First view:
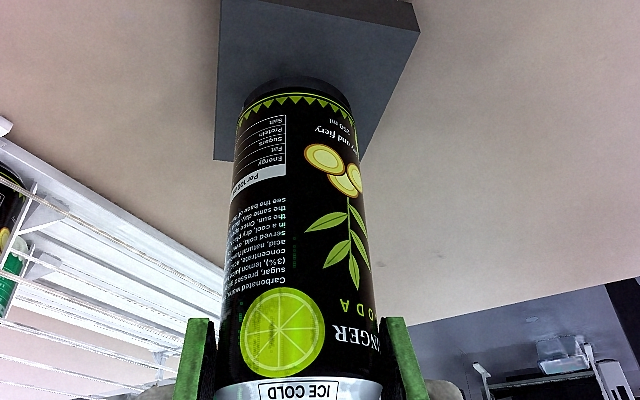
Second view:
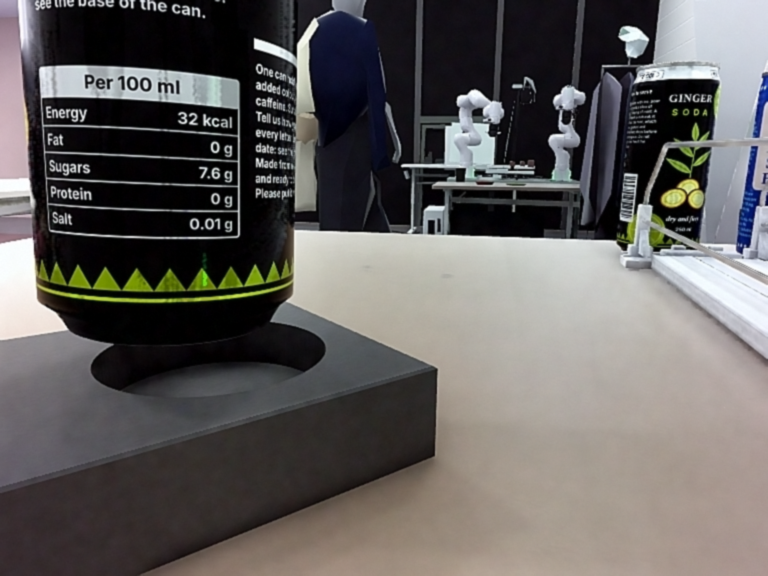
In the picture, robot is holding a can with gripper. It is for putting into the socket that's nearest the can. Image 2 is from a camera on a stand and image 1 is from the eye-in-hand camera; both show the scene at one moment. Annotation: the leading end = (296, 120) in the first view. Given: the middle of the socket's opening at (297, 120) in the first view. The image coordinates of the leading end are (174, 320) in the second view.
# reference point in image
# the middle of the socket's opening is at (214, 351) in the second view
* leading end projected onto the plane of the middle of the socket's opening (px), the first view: (296, 105)
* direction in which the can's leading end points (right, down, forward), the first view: [-0.04, -0.84, 0.54]
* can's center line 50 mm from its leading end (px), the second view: (170, 108)

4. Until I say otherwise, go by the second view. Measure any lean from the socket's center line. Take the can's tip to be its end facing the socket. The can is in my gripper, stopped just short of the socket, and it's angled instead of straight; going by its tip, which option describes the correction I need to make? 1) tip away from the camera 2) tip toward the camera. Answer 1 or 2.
1

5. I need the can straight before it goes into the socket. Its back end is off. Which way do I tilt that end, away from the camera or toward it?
Toward the camera.
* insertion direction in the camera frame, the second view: [-0.01, 0.97, 0.23]

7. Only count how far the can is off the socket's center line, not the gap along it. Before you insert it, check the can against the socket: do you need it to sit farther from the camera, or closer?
Farther

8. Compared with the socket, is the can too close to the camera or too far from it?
Too close
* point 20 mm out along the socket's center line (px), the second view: (209, 277)
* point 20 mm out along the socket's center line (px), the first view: (297, 148)

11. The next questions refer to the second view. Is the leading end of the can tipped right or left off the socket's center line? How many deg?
left, 3 degrees
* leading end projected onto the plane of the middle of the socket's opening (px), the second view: (178, 362)

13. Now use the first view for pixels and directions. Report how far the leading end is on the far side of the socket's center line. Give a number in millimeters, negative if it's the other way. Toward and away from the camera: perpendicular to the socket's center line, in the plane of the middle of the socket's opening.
-10.5
